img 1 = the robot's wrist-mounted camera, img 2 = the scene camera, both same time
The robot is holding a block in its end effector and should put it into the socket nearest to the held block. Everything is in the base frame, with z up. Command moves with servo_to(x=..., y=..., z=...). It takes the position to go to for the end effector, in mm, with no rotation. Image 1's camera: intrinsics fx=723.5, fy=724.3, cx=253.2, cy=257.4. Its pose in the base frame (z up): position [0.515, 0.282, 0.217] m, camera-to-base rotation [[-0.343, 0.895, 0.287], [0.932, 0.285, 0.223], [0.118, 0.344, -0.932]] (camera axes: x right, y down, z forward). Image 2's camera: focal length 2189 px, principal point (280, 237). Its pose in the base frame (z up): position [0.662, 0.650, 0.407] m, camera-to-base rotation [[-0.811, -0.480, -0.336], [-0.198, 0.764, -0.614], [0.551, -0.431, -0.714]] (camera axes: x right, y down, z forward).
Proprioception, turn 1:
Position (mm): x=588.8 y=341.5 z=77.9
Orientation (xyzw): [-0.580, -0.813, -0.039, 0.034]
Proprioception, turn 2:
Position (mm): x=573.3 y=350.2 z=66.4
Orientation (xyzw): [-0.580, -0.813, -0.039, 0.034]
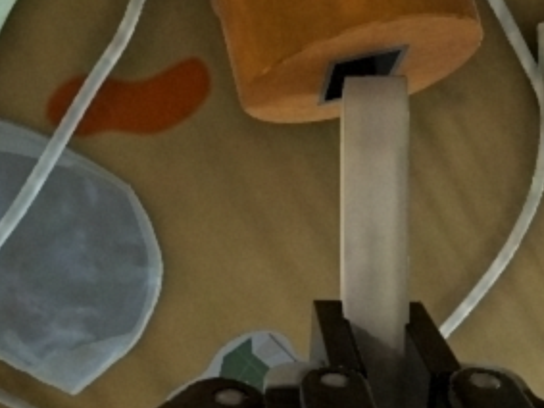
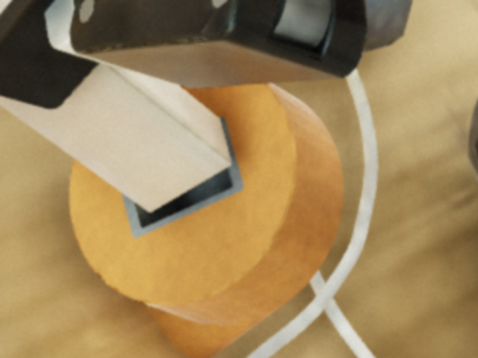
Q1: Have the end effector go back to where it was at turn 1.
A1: servo_to(x=588.8, y=341.5, z=77.9)
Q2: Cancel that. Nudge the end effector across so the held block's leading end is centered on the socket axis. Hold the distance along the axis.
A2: servo_to(x=575.6, y=350.8, z=62.1)
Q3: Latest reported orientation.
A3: [-0.580, -0.813, -0.039, 0.034]
